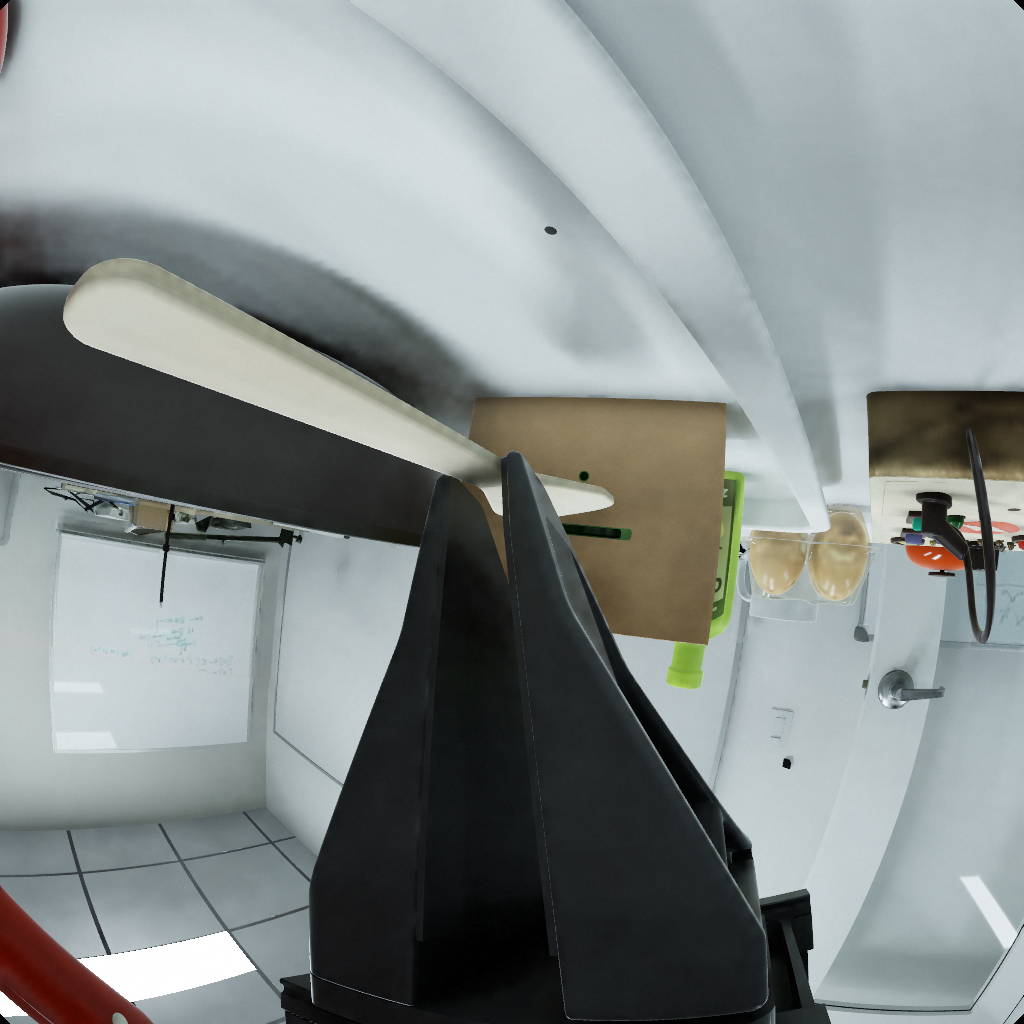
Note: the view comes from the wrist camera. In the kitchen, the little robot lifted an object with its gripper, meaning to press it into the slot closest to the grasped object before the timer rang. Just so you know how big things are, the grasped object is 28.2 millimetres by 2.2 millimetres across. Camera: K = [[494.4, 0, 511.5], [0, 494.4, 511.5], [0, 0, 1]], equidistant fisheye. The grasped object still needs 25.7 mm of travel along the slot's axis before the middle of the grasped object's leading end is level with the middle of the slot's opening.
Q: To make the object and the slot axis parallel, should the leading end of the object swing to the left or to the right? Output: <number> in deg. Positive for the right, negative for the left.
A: 0.4

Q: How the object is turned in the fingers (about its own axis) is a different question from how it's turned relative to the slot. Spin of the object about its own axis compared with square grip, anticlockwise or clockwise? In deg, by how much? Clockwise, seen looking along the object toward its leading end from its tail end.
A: clockwise, 7.2°

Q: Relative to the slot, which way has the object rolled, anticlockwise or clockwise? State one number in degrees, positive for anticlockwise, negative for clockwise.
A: 13.4

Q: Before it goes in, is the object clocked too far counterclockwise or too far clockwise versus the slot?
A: counterclockwise

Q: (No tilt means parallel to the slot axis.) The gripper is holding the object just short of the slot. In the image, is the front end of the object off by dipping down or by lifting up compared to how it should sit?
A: up

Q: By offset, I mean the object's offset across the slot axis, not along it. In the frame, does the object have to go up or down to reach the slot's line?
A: It has to go down in the frame.

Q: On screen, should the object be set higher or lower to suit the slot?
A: lower
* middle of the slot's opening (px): [578, 530]
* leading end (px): [569, 511]
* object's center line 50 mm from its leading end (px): [507, 482]
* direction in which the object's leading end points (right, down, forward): [0.34, 0.11, 0.93]
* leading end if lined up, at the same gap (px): [558, 521]
